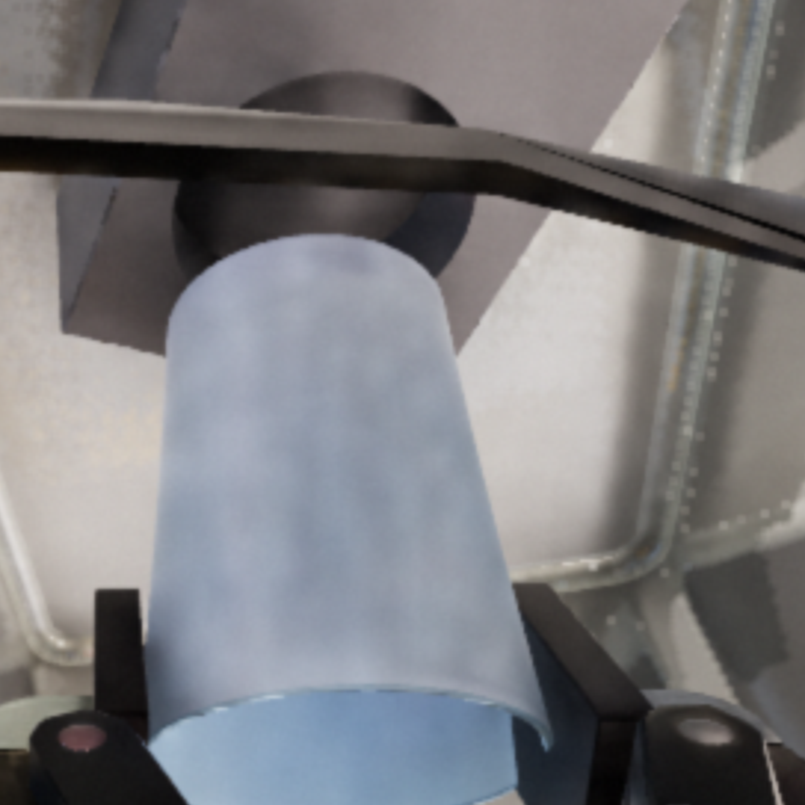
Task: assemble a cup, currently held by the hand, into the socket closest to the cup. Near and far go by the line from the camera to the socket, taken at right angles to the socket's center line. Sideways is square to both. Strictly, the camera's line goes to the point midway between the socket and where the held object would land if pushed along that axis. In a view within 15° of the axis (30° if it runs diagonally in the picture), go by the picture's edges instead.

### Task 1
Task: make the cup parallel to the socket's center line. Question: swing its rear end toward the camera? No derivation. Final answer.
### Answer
Yes
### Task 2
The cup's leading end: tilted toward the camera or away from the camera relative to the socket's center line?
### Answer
Toward
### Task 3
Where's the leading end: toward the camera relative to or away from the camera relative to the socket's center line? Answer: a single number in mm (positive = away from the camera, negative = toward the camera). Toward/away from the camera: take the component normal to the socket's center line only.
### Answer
9
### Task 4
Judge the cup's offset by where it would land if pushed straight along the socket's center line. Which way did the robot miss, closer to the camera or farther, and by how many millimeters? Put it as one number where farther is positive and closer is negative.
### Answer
+9 mm
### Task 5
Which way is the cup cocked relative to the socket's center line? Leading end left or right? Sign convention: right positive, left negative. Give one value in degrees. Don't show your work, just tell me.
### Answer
7.6
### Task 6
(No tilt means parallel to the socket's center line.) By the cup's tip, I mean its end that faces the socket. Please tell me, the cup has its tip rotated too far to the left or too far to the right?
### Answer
Too far to the right.
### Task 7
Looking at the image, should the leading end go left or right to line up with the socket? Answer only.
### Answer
Right
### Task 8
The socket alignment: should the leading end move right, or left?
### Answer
Right
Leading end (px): (303, 324)
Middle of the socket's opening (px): (322, 215)
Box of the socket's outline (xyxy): [172, 71, 476, 337]
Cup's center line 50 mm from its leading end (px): (328, 641)
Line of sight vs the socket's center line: 33.6°
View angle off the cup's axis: 51.6°
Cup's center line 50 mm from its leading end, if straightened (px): (367, 580)
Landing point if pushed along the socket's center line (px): (291, 279)
